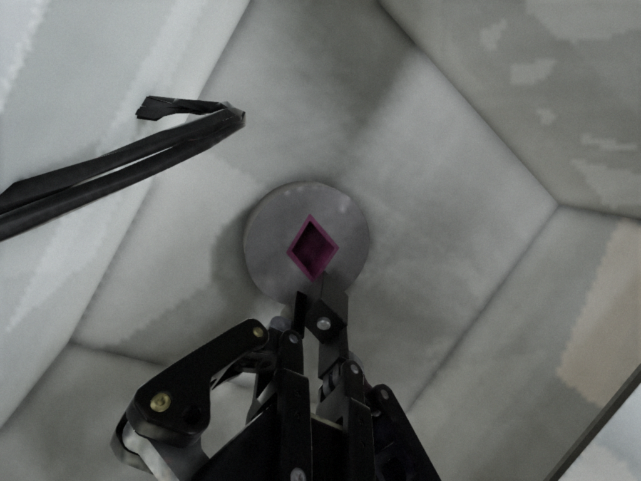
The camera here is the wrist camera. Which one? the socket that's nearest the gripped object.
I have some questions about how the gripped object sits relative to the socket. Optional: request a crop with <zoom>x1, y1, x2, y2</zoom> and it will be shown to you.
<zoom>180, 170, 390, 380</zoom>
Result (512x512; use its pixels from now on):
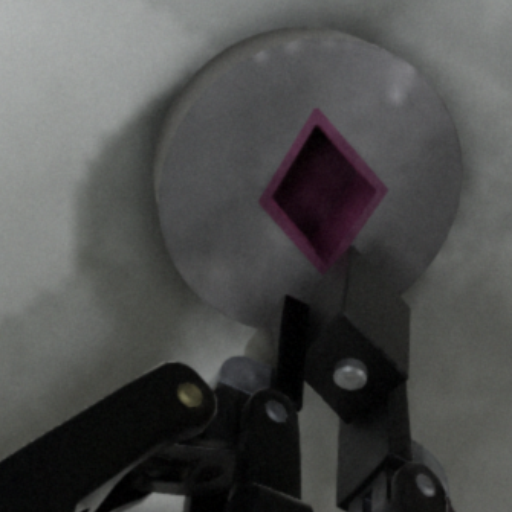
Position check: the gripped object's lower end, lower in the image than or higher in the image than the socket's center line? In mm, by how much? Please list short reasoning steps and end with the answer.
Leading end at [353, 301], socket at [321, 196]
Gap along the axis ≈ 15.4 mm
Pushed straight in, it lands at [337, 275]
Its miss has a component of 81.4 px down in the image
Scale that way ≈ 3.2 px/mm
Offset = 81.4 / 3.2 = 25.4 mm
Final answer: Lower, 25.4 mm
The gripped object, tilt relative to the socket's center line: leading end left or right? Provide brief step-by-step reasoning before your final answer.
Leading end at [353, 301]
20 mm back along its center line: [346, 357]
If it were straight, that would be at [379, 341]
The difference has a component of 30.5 px left
At about 3.9 px/mm, that's 30.5 / 3.9 = 7.8 mm
Its rear end leans asin(7.8 / 20) = 23° that way, so its leading end points right
Final answer: Right
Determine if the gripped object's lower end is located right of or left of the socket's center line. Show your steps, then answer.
Leading end at [353, 301], socket at [321, 196]
Gap along the axis ≈ 15.4 mm
Pushed straight in, it lands at [337, 275]
Its miss has a component of 15.2 px right
Scale that way ≈ 3.4 px/mm
Offset = 15.2 / 3.4 = 4.5 mm
Final answer: Right
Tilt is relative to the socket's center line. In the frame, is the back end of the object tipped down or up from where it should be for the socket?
down
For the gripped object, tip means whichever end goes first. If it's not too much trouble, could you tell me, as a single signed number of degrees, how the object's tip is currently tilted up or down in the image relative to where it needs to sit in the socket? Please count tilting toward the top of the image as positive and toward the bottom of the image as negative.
+13°
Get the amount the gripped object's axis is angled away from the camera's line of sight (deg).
43°
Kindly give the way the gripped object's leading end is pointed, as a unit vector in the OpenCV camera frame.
[0.10, -0.53, 0.84]
